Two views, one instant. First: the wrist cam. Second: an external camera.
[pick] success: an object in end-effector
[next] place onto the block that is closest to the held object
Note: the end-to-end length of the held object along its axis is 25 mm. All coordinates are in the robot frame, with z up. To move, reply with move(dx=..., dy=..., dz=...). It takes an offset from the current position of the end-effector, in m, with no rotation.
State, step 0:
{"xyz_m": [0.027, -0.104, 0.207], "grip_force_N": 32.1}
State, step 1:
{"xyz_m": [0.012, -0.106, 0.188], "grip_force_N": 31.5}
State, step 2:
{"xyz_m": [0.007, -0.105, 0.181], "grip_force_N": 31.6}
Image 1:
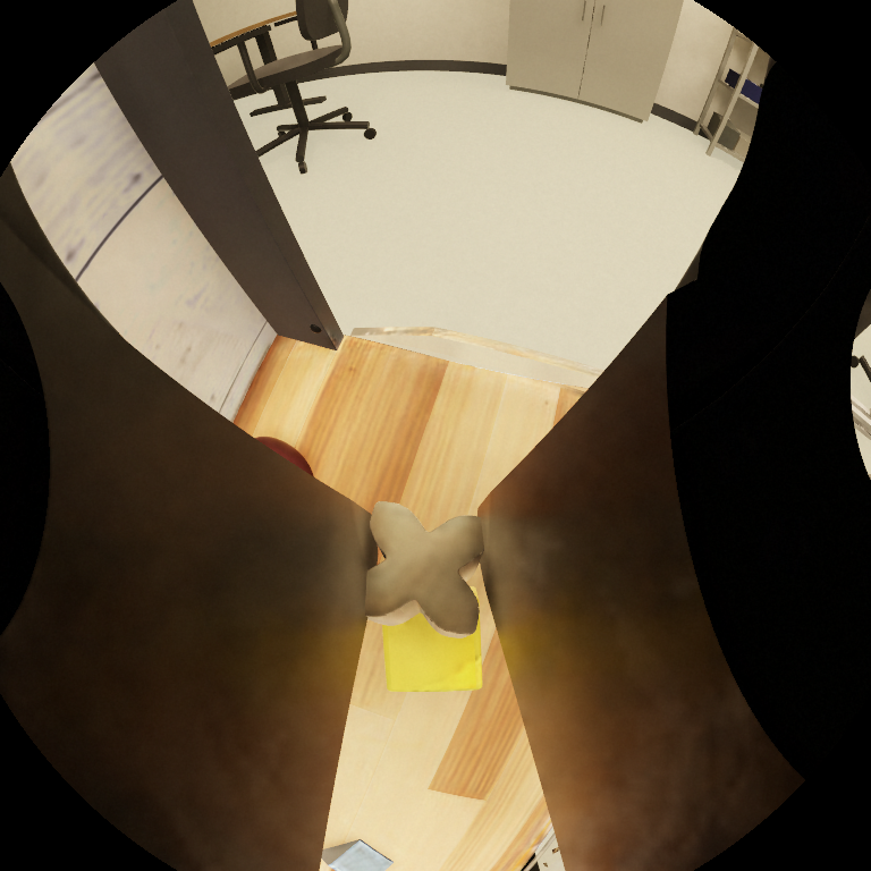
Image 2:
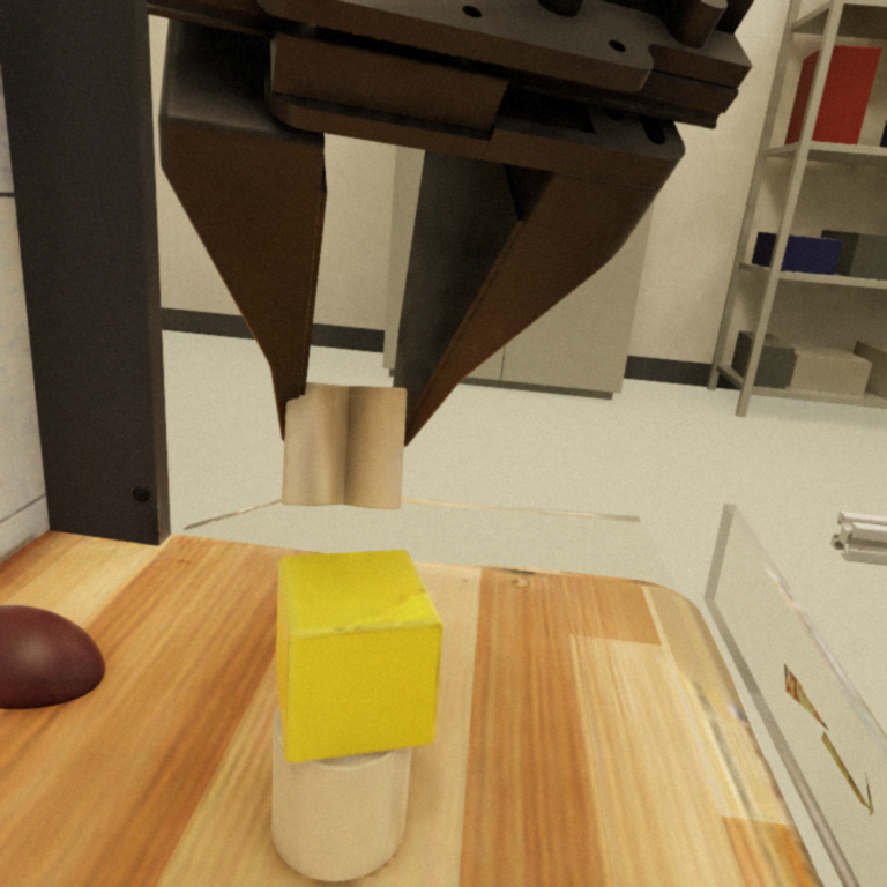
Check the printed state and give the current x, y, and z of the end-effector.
[0.007, -0.105, 0.181]

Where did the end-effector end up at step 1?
[0.012, -0.106, 0.188]
